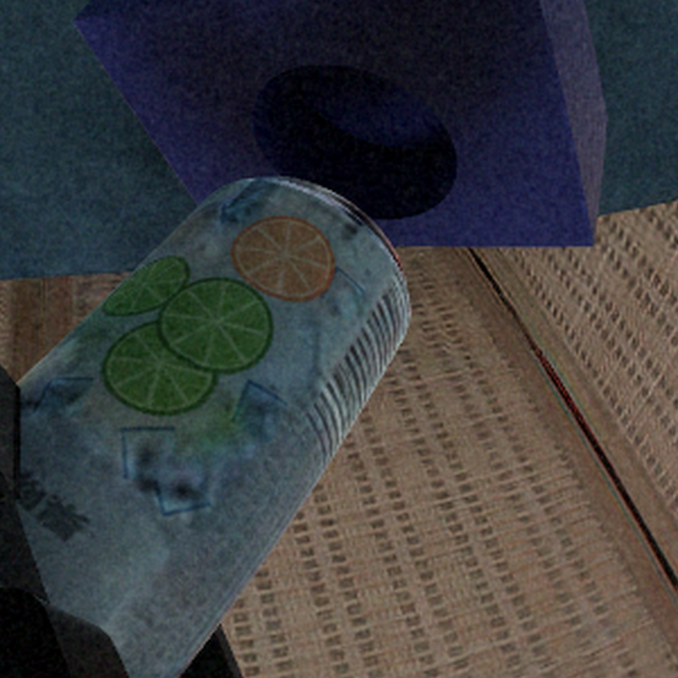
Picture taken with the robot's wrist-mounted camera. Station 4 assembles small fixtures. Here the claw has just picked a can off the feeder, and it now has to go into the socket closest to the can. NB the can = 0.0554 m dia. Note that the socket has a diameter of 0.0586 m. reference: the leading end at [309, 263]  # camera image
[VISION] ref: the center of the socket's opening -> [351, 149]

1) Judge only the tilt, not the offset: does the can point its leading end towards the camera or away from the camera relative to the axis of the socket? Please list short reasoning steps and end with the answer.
If it were straight, the can would be seen about 60° from end-on
It's seen about 51° from end-on
Its tail end leans 60 - 51 = 9° towards the camera, so its leading end points away from the camera
=> Away

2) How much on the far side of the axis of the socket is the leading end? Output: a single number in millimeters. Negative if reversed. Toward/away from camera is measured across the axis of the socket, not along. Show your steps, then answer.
Leading end at [309, 263], socket at [351, 149]
Gap along the axis ≈ 40.0 mm
Pushed straight in, it lands at [361, 143]
Its miss has a component of 9.5 px towards the camera
Scale that way ≈ 2.41 px/mm
Offset = 9.5 / 2.41 = 3.9 mm
=> -3.9
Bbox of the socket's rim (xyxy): [251, 64, 457, 219]
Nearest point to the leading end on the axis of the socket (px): [297, 267]
